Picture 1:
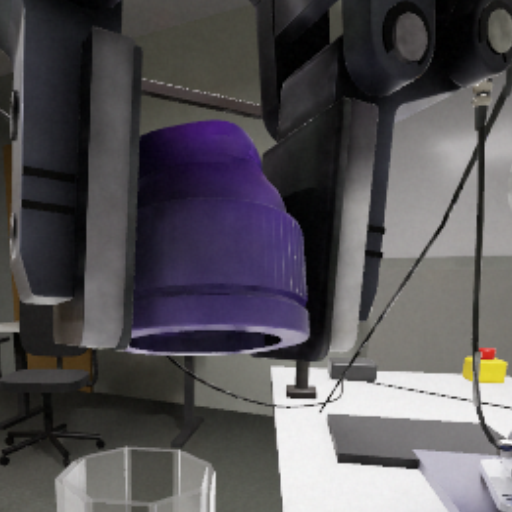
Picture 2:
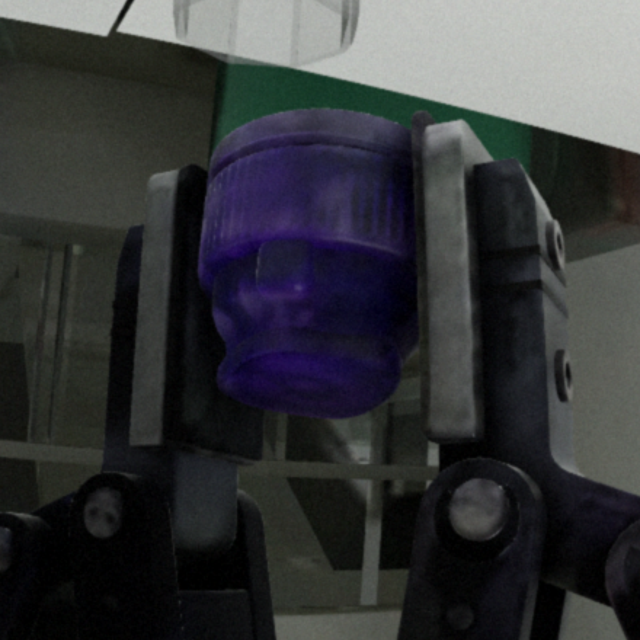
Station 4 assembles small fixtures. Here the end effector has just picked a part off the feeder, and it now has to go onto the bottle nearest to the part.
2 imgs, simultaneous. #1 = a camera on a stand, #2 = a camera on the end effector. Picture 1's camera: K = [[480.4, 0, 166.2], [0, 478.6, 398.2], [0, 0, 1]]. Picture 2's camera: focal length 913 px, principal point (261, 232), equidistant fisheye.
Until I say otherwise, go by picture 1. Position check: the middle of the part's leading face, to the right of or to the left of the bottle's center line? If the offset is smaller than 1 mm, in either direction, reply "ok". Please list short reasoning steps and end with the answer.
Leading end at (202, 344), bottle at (136, 471)
Gap along the axis ≈ 21.6 mm
Pushed straight on, it lands at (199, 472)
Its miss has a component of 62.6 px right
Scale that way ≈ 5.97 px/mm
Offset = 62.6 / 5.97 = 10.5 mm
So: right
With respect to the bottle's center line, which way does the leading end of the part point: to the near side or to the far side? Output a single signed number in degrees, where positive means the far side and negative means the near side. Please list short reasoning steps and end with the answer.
If it were straight, the part would be seen about 83° from end-on
It's seen about 98° from end-on
Its back end leans 98 - 83 = 15° to the far side, so its leading end points to the near side
So: -15
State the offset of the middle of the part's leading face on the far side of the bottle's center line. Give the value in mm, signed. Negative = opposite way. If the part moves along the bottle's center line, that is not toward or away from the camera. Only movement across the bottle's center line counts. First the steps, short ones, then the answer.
Picture 1: leading end at (202, 344), bottle at (136, 471)
Picture 2: leading end at (332, 180), bottle at (262, 29)
Let g be the gap along the axis, d the offset away from picture 1's camera, and s the offset to the right in picture 1
s ≈ 10.5 mm
In picture 1 it looks 19.6 mm out along the axis: 0.93 g + 0.37 d - 0.03 s = 19.6
In picture 2 it looks 18.8 mm out along the axis: 0.9 g - 0.43 d - 0.07 s = 18.8
Solving: g = 21.5 mm, d = -0.3 mm
So: -0.3
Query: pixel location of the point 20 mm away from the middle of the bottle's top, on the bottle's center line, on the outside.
(135, 353)
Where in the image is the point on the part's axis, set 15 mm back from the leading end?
(200, 249)
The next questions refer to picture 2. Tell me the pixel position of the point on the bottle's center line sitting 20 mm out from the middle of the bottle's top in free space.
(253, 166)
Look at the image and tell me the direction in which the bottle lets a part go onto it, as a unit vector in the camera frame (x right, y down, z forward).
[0.06, -0.97, 0.23]
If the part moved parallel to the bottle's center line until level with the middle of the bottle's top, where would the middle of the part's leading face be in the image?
(338, 31)
